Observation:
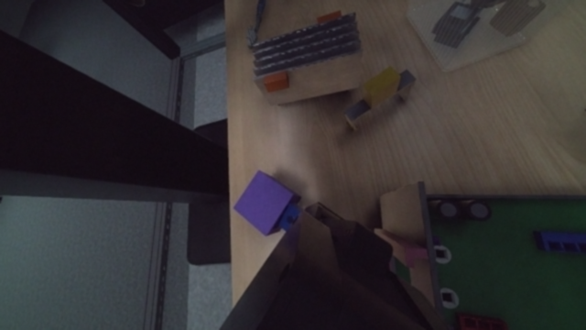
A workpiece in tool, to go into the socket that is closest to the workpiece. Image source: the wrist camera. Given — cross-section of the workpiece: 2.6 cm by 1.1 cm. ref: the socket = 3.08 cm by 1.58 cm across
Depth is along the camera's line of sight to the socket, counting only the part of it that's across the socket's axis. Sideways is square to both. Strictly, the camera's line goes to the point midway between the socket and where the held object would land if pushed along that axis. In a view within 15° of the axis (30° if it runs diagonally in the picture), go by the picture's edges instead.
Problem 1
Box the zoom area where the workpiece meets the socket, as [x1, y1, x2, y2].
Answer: [220, 180, 320, 280]
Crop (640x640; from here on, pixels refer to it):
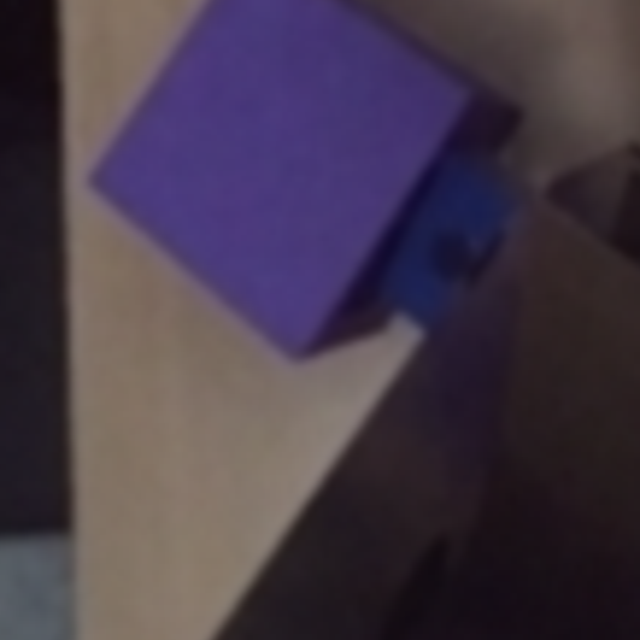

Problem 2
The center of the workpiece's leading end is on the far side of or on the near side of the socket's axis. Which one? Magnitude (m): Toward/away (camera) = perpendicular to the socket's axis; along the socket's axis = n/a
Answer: Hard to tell from this view: probably between 0.005 m to the near side and 0.012 m to the far side. I'd look again from closer, or from another side.

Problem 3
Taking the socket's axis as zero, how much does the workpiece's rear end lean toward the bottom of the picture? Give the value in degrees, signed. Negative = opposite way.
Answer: 4

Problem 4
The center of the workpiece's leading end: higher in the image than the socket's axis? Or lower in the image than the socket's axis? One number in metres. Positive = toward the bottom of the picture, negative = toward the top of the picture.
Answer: -0.004

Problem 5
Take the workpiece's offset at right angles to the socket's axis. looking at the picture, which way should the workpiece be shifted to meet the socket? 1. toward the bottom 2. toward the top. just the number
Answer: 1

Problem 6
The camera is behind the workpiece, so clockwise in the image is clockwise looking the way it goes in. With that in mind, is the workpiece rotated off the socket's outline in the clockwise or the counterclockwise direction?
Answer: It's rotated off in the counterclockwise direction.

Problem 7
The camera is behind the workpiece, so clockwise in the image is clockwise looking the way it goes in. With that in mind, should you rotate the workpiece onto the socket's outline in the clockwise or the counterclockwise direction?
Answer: Rotate it in the clockwise direction.

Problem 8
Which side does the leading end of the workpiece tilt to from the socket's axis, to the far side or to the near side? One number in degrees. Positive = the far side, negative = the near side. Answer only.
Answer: 14

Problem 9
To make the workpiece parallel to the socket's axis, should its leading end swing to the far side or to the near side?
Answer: near side
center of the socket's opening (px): (409, 229)
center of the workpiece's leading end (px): (433, 217)
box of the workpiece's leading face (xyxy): [376, 147, 488, 289]
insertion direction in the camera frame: [-0.79, -0.50, 0.35]
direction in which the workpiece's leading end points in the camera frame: [-0.69, -0.44, 0.57]
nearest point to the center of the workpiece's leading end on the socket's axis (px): (419, 237)
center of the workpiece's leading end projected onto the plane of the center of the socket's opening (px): (423, 210)
